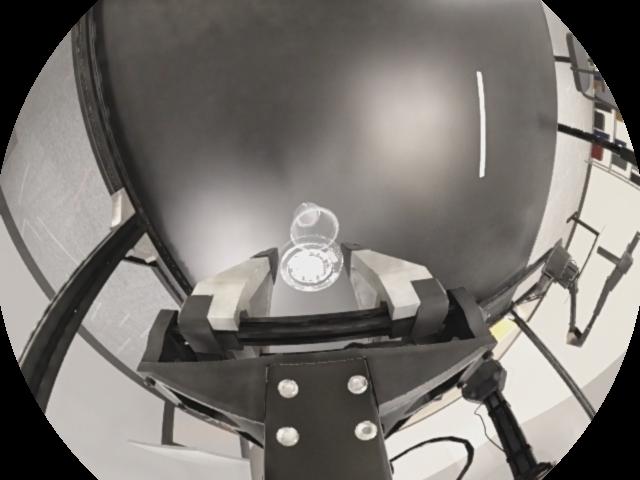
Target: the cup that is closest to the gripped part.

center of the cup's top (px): [315, 231]
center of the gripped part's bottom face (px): [310, 262]
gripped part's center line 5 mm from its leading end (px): [310, 267]
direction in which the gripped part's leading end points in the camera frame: [-0.08, -0.50, 0.86]
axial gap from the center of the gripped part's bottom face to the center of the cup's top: 38.7 mm
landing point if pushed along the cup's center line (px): [301, 237]
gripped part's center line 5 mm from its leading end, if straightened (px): [311, 266]
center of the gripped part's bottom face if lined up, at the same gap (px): [327, 255]
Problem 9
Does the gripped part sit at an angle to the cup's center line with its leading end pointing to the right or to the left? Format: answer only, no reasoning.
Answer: right
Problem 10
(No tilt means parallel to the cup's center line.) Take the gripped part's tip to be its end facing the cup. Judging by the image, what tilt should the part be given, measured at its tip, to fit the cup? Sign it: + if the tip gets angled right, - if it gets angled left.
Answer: -9°
